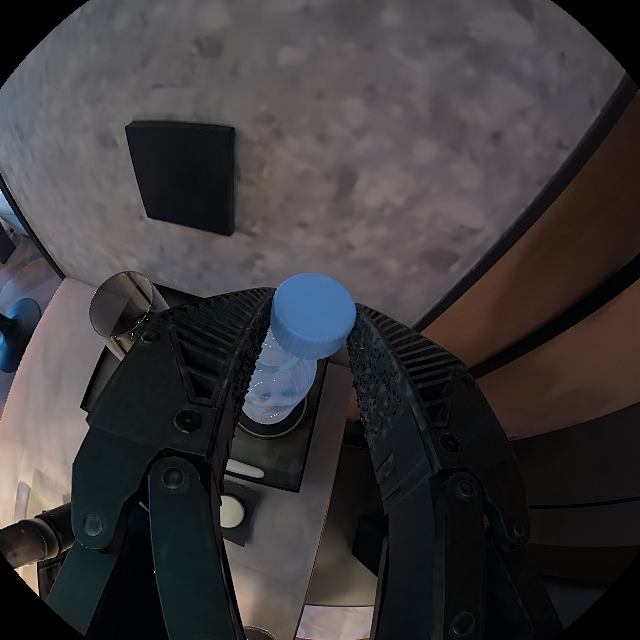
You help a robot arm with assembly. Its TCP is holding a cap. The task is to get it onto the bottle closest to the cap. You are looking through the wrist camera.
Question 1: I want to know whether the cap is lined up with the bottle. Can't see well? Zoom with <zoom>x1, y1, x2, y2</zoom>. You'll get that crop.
<zoom>210, 240, 390, 420</zoom>
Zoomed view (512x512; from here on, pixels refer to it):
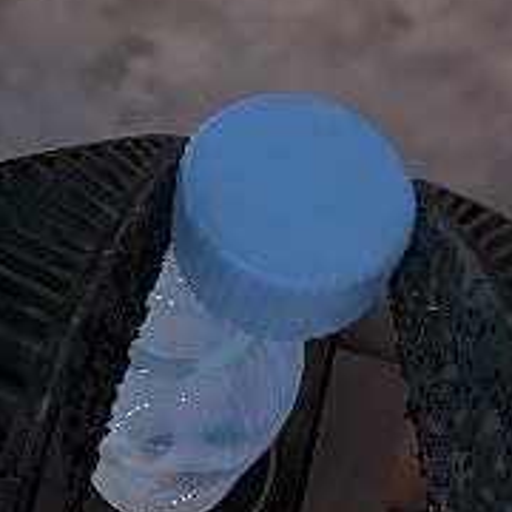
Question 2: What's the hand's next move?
Tilt the cap's top 5° to the near side, pivoting on its leading end. Move the cap 13.8 mm left and 5.4 mm to the far side. Then slide it straight on.
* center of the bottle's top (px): (181, 271)
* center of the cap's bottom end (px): (281, 240)
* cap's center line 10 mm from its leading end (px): (295, 199)
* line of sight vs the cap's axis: 33°
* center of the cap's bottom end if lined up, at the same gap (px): (193, 183)
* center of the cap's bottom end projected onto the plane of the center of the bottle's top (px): (252, 318)
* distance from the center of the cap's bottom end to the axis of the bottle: 14.8 mm
